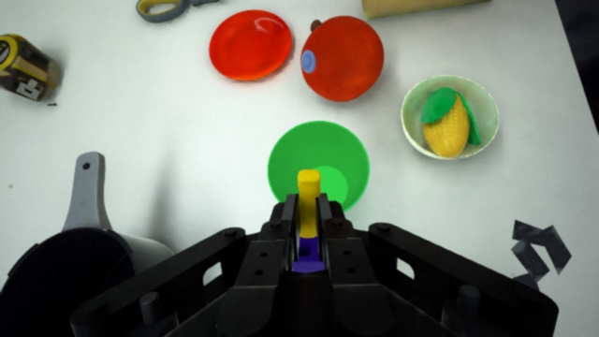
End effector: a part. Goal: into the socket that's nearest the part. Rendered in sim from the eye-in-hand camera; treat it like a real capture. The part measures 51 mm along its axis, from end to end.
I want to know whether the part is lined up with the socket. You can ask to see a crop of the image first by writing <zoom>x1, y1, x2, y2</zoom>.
<zoom>240, 170, 360, 290</zoom>
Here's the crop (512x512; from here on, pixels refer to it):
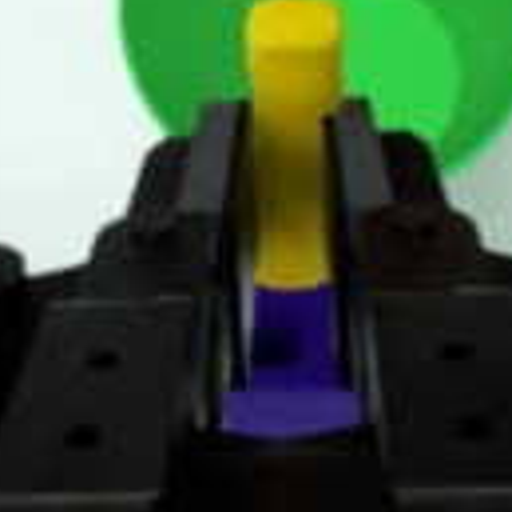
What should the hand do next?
Shift the part 4 mm to the left and 2 mm further from the camera. Then guide it straight in.
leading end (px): (290, 267)
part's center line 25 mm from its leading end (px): (291, 158)
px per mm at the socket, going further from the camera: 5.3
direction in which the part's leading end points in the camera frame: [0.01, 0.75, 0.66]
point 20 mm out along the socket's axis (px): (264, 269)
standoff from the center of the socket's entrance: 23 mm
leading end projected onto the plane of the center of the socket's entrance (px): (288, 349)
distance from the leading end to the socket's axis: 4 mm
